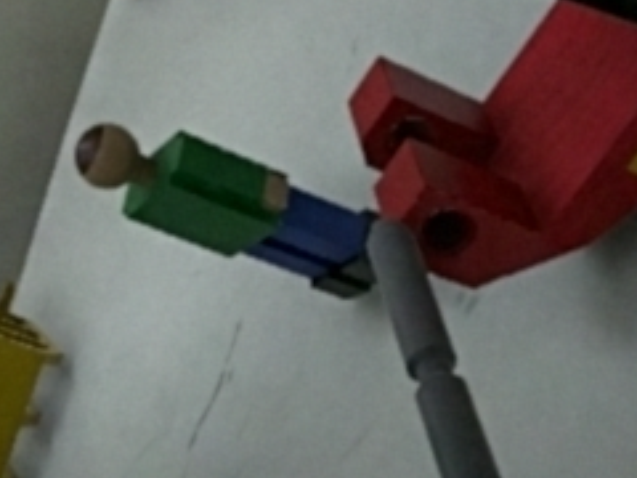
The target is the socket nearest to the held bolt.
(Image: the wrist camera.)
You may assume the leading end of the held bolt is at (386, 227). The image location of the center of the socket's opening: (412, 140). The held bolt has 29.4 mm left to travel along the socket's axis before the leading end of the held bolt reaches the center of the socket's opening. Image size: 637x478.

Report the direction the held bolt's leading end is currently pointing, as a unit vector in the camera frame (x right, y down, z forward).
[-0.26, -0.45, 0.86]
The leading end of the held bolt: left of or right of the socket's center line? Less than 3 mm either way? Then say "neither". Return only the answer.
left
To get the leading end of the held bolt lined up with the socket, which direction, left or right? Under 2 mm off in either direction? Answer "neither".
right
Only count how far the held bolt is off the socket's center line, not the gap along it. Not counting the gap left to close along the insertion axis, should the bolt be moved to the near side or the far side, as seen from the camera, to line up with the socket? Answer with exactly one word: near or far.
far
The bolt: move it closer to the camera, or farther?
Farther
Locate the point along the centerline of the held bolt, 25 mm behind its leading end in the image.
(418, 324)
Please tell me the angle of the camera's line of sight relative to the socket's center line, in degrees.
37°
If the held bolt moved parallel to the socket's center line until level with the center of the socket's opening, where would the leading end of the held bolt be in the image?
(354, 131)
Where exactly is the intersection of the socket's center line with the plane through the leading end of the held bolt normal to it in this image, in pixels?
(449, 235)
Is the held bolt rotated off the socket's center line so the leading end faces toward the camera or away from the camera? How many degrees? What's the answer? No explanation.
0°
